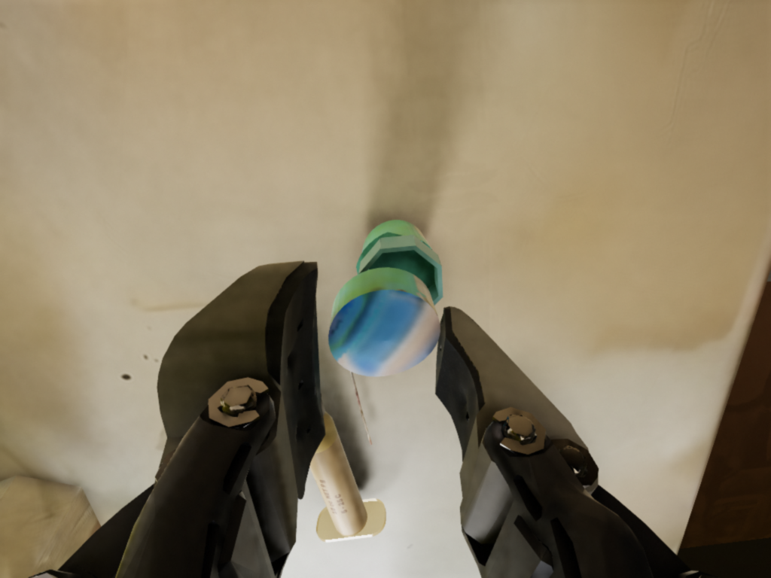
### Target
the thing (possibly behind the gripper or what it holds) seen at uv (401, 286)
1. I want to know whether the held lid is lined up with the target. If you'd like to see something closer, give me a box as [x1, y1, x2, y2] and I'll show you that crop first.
[280, 210, 490, 420]
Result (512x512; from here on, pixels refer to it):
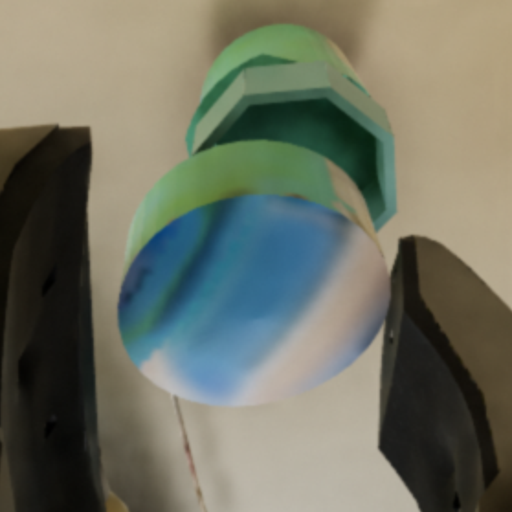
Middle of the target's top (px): (295, 185)
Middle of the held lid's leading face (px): (247, 248)
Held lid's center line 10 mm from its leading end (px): (247, 296)
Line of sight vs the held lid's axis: 34.5°
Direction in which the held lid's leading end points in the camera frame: [-0.01, -0.52, 0.86]
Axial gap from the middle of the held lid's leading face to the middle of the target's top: 6.1 mm
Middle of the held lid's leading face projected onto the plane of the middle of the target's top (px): (248, 225)
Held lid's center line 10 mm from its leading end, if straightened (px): (246, 291)
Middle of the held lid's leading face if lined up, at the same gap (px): (297, 207)

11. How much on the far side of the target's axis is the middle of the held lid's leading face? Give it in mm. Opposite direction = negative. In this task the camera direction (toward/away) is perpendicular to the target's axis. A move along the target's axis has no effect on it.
5.7

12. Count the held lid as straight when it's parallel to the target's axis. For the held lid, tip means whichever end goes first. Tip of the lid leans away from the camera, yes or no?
No

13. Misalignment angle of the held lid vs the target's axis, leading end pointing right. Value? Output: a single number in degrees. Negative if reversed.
-0.2
